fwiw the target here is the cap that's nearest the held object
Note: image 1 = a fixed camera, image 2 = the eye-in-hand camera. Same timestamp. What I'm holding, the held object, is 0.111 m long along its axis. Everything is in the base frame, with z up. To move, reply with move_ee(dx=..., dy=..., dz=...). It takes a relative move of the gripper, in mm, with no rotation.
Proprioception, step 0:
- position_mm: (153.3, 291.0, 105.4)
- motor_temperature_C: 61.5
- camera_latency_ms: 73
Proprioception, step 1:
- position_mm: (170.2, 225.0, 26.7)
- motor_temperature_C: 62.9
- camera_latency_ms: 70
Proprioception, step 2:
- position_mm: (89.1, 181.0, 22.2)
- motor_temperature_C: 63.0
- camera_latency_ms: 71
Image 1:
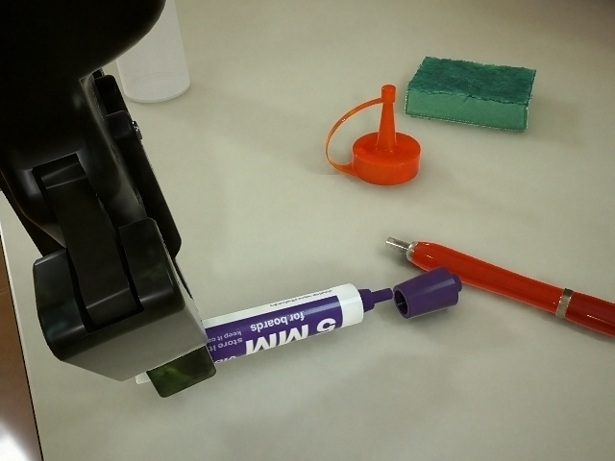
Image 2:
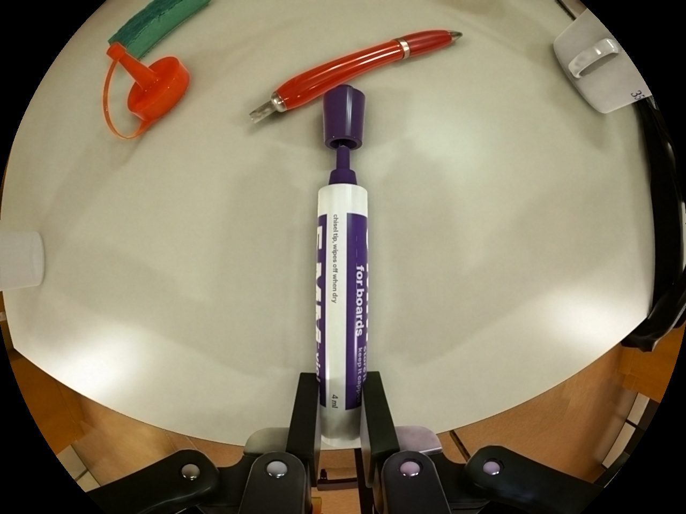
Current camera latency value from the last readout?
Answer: 71 ms
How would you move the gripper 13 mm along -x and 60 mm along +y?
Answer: move_ee(dx=-13.0, dy=60.0, dz=0.0)
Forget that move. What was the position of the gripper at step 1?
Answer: (170.2, 225.0, 26.7)
